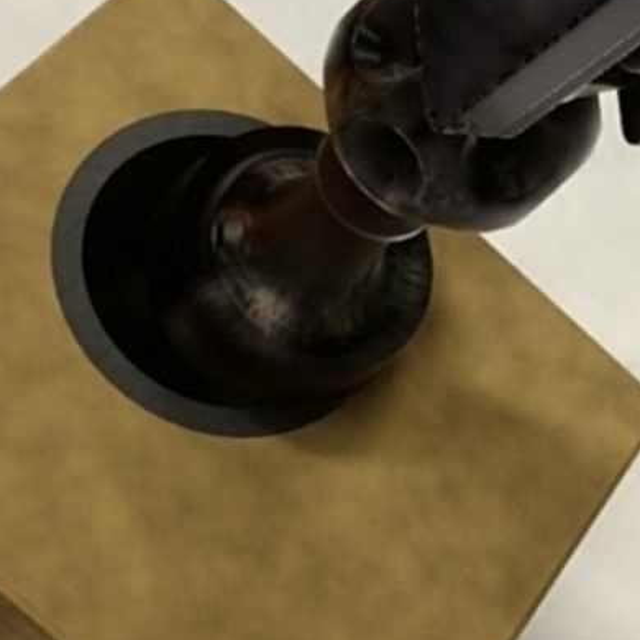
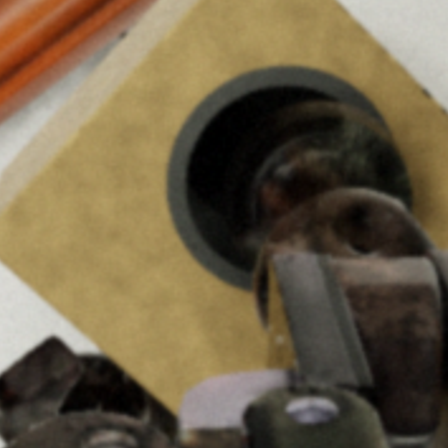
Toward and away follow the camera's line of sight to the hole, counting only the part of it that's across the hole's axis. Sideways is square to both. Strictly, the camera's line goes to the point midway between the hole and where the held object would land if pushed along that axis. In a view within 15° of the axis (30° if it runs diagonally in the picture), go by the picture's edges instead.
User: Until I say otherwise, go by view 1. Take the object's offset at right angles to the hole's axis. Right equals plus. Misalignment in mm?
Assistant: 4.6 mm

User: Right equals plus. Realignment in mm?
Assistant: -4.6 mm
